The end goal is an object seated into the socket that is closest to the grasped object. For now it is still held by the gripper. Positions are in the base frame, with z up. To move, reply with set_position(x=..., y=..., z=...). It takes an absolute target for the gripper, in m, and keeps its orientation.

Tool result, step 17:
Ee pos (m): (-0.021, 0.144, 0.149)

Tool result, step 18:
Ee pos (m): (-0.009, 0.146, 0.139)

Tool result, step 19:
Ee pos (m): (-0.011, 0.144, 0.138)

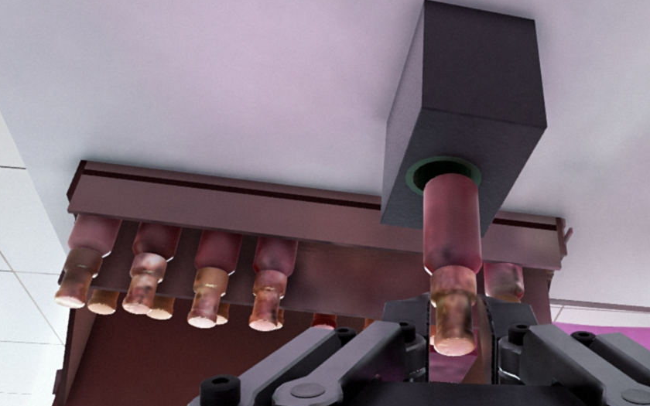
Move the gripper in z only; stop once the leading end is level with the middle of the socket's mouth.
set_position(x=-0.011, y=0.144, z=0.132)
